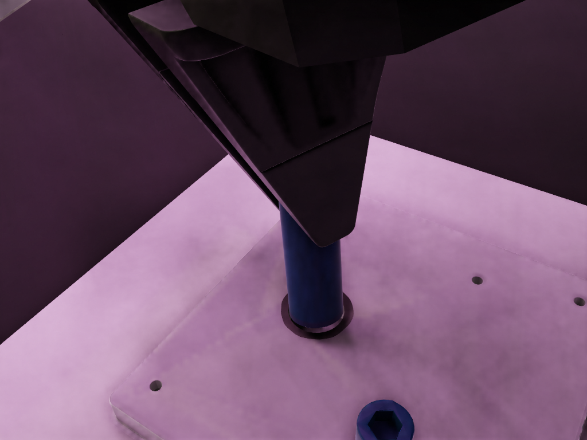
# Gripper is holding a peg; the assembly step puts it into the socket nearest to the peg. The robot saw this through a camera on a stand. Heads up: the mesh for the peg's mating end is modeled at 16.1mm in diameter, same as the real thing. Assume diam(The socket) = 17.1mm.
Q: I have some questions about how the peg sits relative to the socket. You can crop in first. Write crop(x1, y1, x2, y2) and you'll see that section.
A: crop(250, 200, 410, 360)
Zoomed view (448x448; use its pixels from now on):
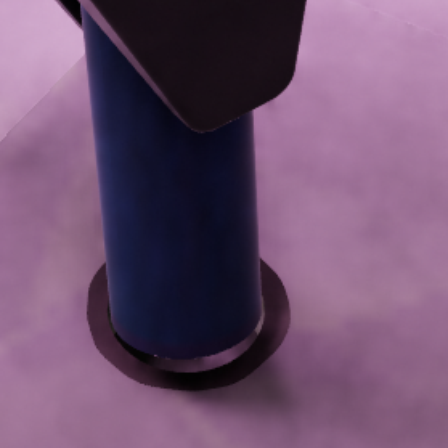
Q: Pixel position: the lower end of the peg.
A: (186, 314)
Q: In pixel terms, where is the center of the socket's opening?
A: (185, 307)
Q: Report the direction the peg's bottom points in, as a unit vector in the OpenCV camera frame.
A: [0.08, 0.88, 0.47]
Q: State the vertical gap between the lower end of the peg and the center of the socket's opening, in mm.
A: 3
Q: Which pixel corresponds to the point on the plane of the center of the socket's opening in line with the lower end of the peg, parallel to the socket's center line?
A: (186, 329)
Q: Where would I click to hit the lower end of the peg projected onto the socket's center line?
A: (185, 292)
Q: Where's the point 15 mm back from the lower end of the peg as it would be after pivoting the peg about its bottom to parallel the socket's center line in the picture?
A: (186, 220)
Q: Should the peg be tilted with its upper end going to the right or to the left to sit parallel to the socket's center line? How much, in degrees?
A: 3.0 degrees right
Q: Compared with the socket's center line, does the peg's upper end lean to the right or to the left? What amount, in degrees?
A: 3.0 degrees left
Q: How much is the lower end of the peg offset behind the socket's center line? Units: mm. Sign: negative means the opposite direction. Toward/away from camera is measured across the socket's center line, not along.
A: -3
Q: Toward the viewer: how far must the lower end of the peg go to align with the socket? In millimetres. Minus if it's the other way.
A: -3
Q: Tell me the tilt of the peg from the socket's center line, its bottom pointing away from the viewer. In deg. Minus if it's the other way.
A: -14.2
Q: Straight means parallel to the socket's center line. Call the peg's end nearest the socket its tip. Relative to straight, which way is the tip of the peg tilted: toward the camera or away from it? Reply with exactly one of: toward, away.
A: toward
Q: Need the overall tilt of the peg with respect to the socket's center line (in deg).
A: 14.5
